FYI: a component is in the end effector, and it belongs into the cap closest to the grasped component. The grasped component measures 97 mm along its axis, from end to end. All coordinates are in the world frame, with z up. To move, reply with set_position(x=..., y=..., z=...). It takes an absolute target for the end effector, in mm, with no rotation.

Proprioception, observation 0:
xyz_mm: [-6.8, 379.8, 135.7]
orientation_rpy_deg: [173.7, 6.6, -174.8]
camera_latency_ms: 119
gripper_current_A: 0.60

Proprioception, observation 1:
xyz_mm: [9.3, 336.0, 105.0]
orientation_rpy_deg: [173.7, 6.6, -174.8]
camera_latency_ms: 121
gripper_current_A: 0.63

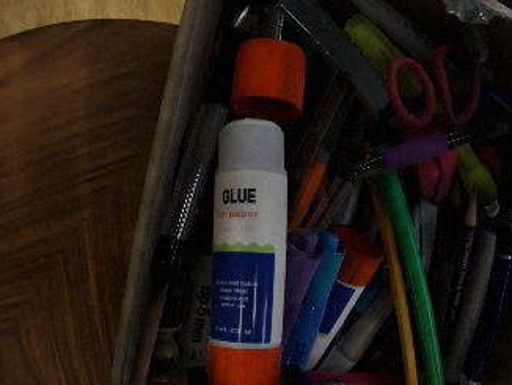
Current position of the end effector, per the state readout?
[9.3, 336.0, 105.0]
